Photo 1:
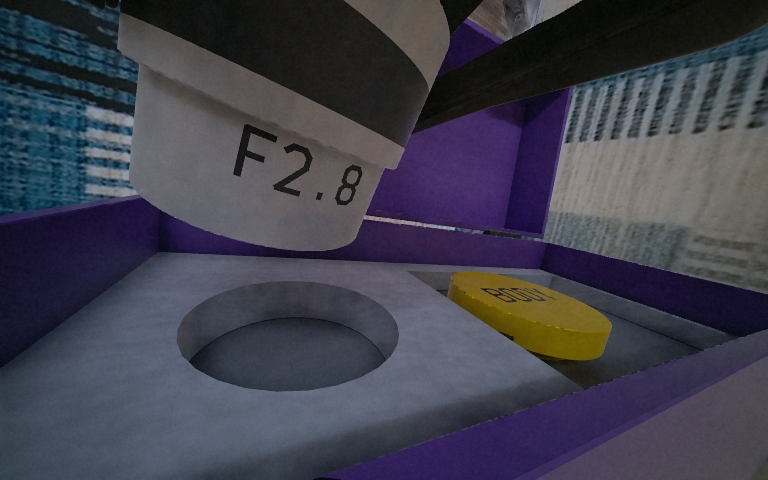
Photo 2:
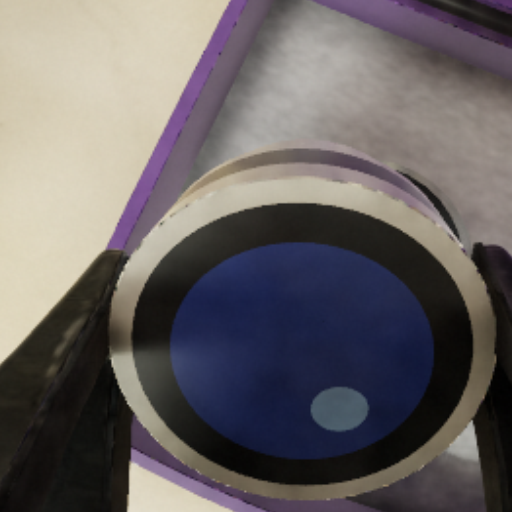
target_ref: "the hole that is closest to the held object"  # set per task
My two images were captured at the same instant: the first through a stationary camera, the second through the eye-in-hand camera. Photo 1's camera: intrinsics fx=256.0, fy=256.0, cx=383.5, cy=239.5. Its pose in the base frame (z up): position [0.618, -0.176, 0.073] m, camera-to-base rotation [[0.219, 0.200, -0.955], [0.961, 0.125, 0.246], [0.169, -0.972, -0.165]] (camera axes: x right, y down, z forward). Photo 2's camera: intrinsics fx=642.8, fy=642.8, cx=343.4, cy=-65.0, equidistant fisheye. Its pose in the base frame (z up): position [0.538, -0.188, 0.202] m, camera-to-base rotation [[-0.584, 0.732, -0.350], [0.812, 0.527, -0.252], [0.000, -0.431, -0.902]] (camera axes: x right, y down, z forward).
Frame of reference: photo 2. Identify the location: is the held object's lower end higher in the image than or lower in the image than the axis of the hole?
Higher
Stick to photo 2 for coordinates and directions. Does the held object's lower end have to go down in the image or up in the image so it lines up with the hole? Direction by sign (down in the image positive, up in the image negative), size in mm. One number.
+5.3
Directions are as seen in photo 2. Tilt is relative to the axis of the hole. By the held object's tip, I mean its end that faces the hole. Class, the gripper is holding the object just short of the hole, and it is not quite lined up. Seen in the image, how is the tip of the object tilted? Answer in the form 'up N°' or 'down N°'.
up 17°
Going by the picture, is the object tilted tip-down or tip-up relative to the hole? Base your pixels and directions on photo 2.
tip-up
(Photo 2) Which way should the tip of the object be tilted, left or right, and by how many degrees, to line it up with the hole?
Right, 2 degrees
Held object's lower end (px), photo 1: (265, 201)
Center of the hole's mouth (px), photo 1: (302, 316)
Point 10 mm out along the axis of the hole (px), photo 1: (306, 284)
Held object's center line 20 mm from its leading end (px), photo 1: (287, 121)
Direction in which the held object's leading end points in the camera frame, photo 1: [-0.40, 0.86, 0.31]
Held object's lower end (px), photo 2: (306, 254)
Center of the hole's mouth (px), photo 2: (360, 268)
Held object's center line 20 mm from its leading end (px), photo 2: (304, 290)
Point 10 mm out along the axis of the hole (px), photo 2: (361, 271)
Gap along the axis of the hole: 32.2 mm
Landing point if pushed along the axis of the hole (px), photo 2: (313, 248)
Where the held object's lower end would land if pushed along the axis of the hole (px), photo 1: (254, 318)
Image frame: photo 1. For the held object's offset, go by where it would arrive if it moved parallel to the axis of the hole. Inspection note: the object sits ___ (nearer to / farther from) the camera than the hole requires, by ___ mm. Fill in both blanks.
Nearer to, 1.1 mm
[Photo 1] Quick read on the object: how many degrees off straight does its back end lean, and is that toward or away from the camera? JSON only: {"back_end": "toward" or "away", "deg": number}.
{"back_end": "toward", "deg": 13}
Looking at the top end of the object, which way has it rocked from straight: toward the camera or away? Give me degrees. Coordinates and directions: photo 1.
Toward the camera, 13°
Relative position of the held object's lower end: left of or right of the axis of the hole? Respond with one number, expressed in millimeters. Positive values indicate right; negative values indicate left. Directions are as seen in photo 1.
-12.7
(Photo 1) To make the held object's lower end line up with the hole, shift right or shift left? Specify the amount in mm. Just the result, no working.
12.7 mm right
